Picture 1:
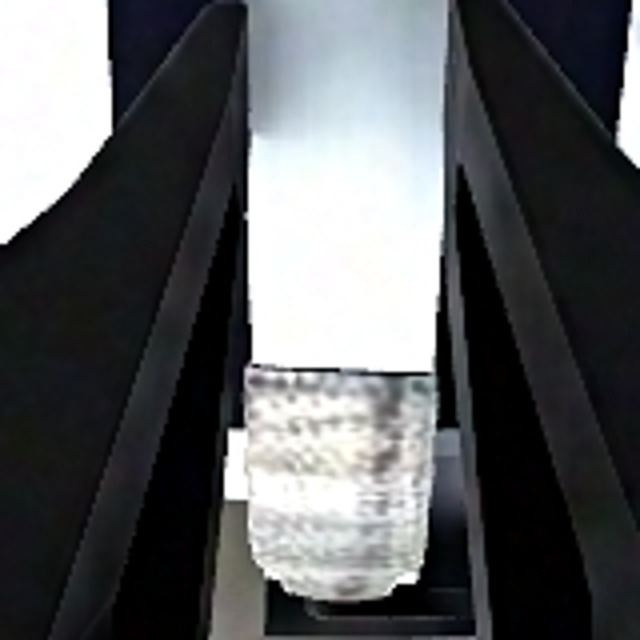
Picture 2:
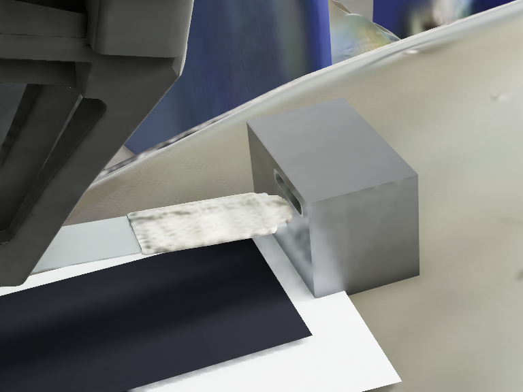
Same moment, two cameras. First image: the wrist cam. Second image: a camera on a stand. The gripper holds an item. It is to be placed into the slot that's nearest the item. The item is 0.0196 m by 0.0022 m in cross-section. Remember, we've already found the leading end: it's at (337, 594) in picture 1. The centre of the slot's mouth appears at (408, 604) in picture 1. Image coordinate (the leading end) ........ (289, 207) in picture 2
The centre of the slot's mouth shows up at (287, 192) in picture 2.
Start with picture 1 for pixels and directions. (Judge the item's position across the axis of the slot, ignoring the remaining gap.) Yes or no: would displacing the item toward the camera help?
No

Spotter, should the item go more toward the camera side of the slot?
No

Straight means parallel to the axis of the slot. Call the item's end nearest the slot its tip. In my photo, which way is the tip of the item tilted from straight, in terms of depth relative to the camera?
Away from the camera

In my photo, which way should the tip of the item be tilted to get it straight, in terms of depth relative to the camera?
Toward the camera

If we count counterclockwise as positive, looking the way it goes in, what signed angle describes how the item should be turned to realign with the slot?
3°

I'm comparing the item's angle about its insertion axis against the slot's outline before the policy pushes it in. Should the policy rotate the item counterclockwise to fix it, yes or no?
Yes.

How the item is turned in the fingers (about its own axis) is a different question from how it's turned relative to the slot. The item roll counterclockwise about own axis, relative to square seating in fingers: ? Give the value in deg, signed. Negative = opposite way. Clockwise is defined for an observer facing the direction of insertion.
-2

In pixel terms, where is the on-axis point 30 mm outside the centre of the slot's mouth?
(419, 442)

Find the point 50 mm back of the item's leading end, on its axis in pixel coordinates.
(341, 325)

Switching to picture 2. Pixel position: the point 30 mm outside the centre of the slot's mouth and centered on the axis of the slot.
(186, 218)

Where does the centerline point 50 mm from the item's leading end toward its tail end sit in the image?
(111, 238)

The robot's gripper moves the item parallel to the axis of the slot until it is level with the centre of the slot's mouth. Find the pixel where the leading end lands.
(298, 205)

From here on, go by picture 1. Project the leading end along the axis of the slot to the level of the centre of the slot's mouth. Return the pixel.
(337, 606)
